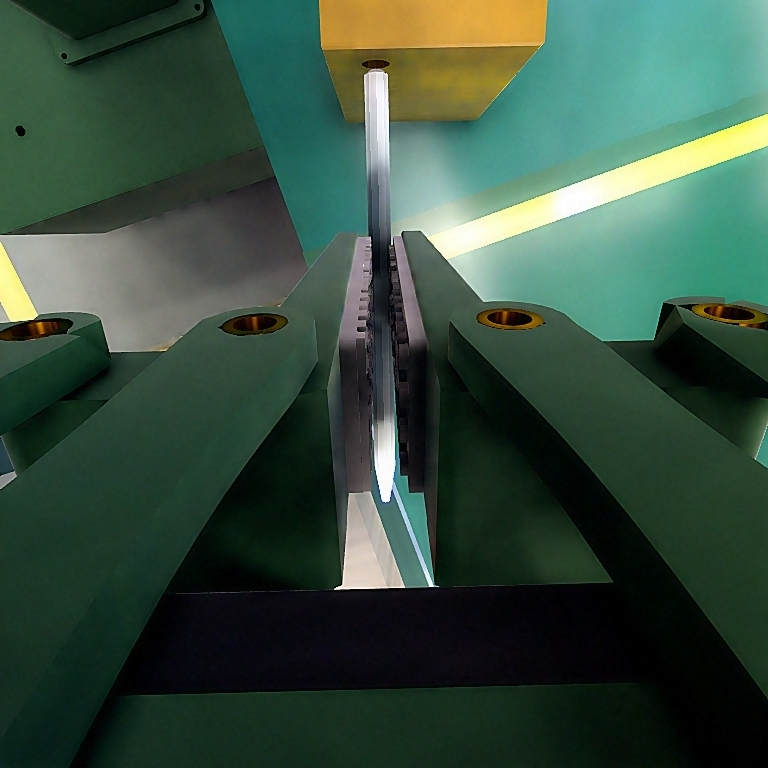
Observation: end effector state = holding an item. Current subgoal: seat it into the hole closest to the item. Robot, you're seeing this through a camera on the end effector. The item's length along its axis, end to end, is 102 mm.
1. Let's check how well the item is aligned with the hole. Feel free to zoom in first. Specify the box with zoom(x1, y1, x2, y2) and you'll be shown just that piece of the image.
zoom(260, 0, 470, 210)
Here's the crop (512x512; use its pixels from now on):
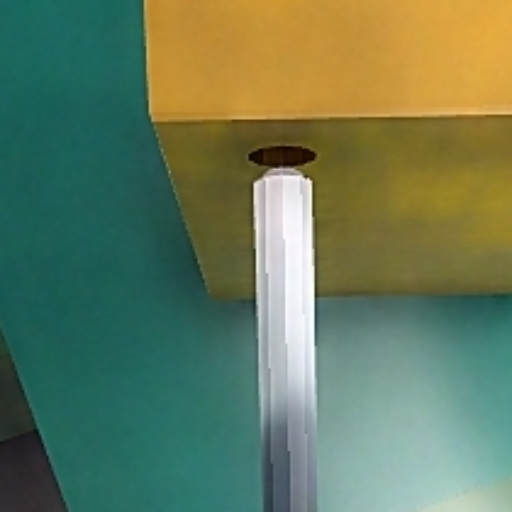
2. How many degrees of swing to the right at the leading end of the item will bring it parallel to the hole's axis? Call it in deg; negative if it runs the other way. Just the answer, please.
0
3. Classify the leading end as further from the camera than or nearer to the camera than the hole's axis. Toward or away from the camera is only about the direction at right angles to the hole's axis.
nearer
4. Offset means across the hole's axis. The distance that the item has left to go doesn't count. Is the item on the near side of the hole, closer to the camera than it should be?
Yes
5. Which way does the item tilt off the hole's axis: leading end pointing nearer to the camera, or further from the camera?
further
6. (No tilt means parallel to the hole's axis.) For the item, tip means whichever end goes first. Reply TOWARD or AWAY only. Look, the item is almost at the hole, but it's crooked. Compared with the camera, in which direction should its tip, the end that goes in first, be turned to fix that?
TOWARD
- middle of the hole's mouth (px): (282, 156)
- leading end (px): (282, 174)
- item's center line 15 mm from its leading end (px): (286, 350)
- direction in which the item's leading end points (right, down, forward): [-0.02, -0.98, -0.20]
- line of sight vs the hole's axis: 75°
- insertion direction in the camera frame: [-0.02, -0.96, -0.29]
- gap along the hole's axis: 3 mm
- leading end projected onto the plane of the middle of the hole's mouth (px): (281, 142)
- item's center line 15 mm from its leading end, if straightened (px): (286, 353)
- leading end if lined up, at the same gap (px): (283, 187)
